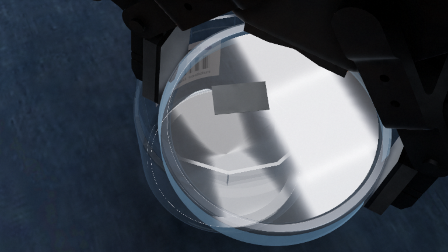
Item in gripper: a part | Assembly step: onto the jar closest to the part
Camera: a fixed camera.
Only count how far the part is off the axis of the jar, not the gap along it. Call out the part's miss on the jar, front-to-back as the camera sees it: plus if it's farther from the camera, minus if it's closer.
-23 mm
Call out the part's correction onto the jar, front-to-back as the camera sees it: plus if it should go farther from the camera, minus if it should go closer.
+23 mm
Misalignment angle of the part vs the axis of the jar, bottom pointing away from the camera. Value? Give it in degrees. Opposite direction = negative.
5
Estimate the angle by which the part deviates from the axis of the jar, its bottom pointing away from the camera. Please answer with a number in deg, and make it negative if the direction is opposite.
5
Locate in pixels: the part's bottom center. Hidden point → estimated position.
(271, 135)
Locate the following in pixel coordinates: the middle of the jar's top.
(231, 88)
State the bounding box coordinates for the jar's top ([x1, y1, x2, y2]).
[138, 14, 324, 173]
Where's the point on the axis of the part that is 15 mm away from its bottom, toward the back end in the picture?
(275, 118)
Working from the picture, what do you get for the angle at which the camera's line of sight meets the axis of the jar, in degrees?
32°
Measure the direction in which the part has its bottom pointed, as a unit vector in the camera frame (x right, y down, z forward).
[-0.01, 0.39, 0.92]
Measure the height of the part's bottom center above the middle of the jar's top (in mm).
9 mm
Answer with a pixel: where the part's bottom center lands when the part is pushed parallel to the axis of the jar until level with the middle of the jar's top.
(268, 145)
